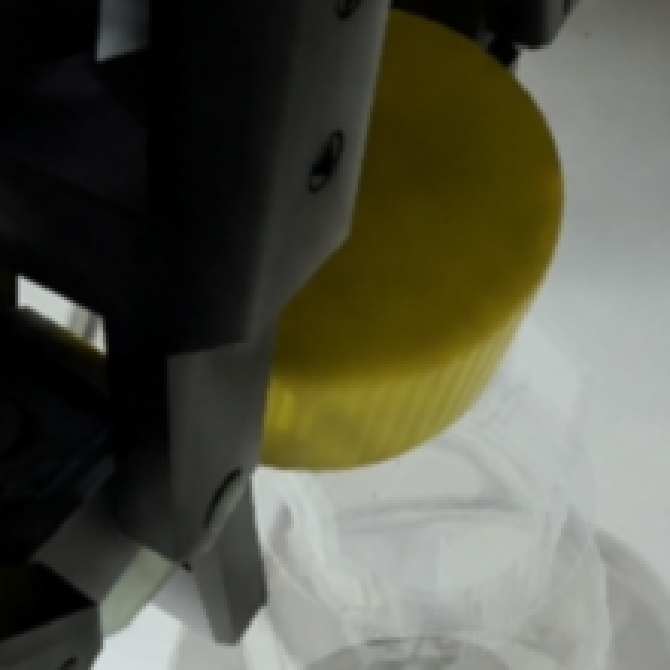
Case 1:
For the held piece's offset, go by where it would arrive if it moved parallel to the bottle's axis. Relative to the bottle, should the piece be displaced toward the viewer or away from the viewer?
Toward the viewer

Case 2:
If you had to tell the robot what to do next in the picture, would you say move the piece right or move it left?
I'd say move it right.

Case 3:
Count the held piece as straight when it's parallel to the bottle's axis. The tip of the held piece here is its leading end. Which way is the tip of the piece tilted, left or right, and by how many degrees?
Left, 9 degrees

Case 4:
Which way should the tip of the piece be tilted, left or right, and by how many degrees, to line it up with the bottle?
Right, 9 degrees

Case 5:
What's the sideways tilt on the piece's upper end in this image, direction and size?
Right, 9°

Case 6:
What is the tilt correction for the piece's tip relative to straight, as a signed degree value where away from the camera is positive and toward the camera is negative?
-5°

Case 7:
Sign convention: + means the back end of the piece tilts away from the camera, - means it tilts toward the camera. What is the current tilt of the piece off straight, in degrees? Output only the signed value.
-5

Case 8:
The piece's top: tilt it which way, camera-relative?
Away from the camera.
